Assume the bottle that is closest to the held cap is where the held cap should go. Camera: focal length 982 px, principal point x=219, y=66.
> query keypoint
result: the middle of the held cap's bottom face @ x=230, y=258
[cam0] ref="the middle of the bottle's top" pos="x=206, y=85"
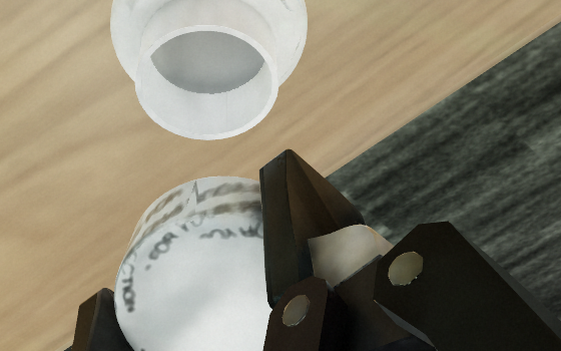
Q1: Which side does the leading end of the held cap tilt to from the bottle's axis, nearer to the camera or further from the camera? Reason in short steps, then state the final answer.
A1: If it were straight, the held cap would be seen about 47° from end-on
It's seen about 35° from end-on
Its rear end leans 47 - 35 = 12° nearer to the camera, so its leading end points further from the camera
Final answer: Further

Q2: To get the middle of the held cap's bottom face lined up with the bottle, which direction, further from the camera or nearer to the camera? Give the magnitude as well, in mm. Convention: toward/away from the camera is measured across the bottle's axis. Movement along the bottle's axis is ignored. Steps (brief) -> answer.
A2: Leading end at x=230, y=258, bottle at x=206, y=85
Gap along the axis ≈ 36.0 mm
Pushed straight on, it lands at x=230, y=139
Its miss has a component of 53.4 px further from the camera
Scale that way ≈ 3.54 px/mm
Offset = 53.4 / 3.54 = 15.1 mm
Final answer: Nearer, 15.1 mm

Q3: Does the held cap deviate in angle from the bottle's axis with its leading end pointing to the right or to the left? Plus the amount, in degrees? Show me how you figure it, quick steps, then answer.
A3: Leading end at x=230, y=258
10 mm back along its center line: x=225, y=289
If it were straight, that would be at x=230, y=298
The difference has a component of 5.5 px to the left
At about 5.35 px/mm, that's 5.5 / 5.35 = 1.0 mm
Its rear end leans asin(1.0 / 10) = 6° that way, so its leading end points to the right
Final answer: Right, 6 degrees
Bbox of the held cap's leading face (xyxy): [132, 172, 330, 338]
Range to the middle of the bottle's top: 21.2 cm
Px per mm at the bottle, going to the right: 4.6
